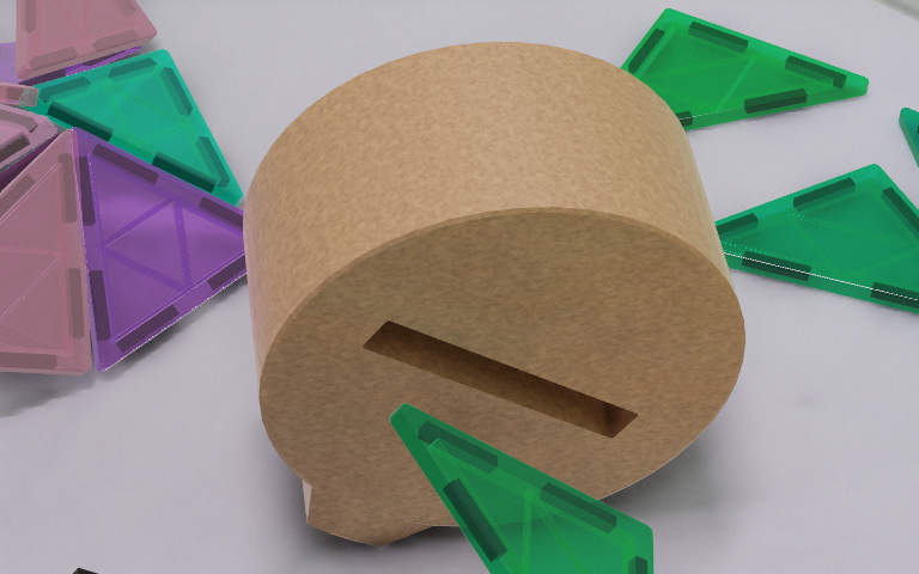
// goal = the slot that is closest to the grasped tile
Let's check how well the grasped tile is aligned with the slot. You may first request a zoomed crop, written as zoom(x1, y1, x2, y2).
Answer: zoom(220, 104, 690, 574)
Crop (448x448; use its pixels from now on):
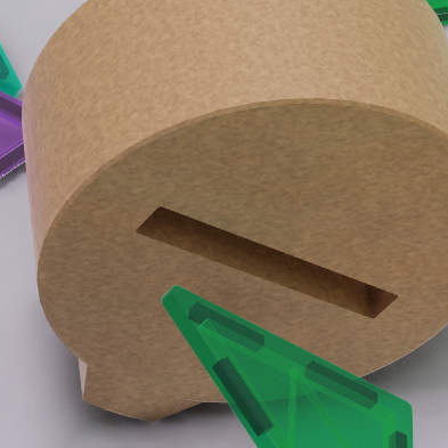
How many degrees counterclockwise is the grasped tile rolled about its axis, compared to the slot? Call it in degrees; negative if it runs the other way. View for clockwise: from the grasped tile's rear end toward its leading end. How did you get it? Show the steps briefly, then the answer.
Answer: Across its leading end, its midline runs from (169, 289) to (404, 407)
Matched to the slot, that would run from (172, 286) to (401, 410)
So it's rolled about 2° counterclockwise
Answer: 2
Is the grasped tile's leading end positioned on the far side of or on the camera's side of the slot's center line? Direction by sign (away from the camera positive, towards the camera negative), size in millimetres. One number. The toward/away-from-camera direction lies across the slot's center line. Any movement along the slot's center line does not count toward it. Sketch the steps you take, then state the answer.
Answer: Leading end at (289, 350), slot at (271, 265)
Gap along the axis ≈ 27.5 mm
Pushed straight in, it lands at (272, 263)
Its miss has a component of 0.8 px towards the camera
Scale that way ≈ 2.49 px/mm
Offset = 0.8 / 2.49 = 0.3 mm
Answer: -0.3
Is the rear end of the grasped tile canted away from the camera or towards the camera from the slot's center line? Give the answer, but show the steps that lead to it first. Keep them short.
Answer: Leading end at (289, 350)
20 mm back along its center line: (287, 413)
If it were straight, that would be at (303, 417)
The difference has a component of 5.5 px towards the camera
At about 2.42 px/mm, that's 5.5 / 2.42 = 2.3 mm
Its rear end leans asin(2.3 / 20) = 7° that way, so its leading end points away from the camera
Answer: towards
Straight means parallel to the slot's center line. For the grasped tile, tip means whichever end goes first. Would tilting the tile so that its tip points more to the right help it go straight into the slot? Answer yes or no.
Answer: no
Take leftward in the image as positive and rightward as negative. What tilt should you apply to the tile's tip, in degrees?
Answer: 10°
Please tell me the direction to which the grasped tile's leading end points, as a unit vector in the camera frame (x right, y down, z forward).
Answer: [0.05, -0.68, 0.73]
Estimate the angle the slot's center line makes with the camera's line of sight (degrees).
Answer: 51 deg
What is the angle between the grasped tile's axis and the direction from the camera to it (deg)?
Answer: 48 deg
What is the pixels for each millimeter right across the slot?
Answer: 4.0
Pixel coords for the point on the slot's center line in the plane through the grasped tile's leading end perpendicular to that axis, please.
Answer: (288, 351)
